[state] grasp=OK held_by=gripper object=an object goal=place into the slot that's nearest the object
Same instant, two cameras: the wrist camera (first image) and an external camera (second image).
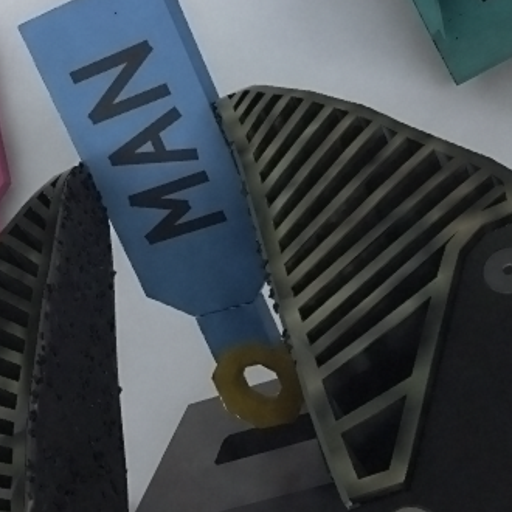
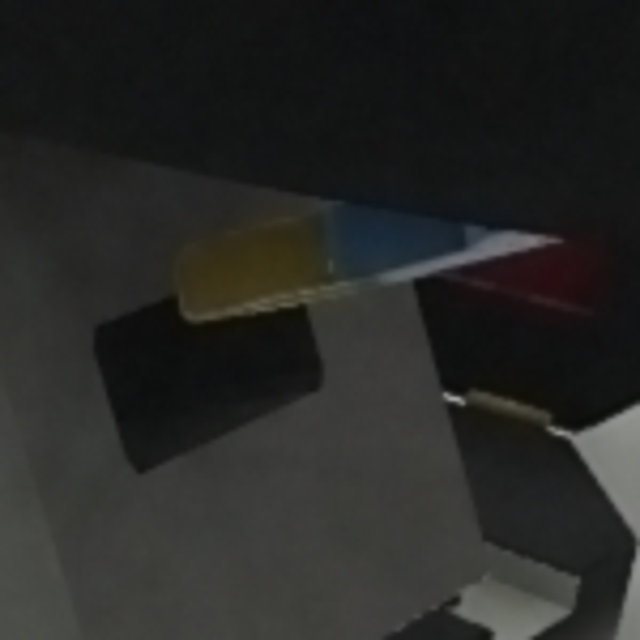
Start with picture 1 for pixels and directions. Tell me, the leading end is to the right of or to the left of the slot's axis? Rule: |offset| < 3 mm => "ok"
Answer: ok

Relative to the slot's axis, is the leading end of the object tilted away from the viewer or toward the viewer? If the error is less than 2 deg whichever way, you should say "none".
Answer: none

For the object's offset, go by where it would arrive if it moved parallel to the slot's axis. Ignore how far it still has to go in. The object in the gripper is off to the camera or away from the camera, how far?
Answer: To the camera, 5.9 mm.

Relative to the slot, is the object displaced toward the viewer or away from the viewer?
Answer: Toward the viewer

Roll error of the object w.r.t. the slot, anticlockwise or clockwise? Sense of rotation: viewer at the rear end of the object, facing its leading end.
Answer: clockwise

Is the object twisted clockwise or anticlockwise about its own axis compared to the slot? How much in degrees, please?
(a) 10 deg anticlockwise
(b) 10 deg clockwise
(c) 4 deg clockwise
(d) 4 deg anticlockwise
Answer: b
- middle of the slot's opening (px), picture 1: [275, 435]
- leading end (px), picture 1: [280, 420]
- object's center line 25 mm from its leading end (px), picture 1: [213, 273]
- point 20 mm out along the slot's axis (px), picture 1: [225, 323]
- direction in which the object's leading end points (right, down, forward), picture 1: [0.39, 0.88, 0.28]
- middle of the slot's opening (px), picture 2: [213, 359]
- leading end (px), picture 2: [211, 286]
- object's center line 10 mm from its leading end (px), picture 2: [352, 248]
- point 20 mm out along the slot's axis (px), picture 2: [504, 303]
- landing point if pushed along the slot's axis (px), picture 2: [154, 300]
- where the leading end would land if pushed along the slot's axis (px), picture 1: [291, 445]
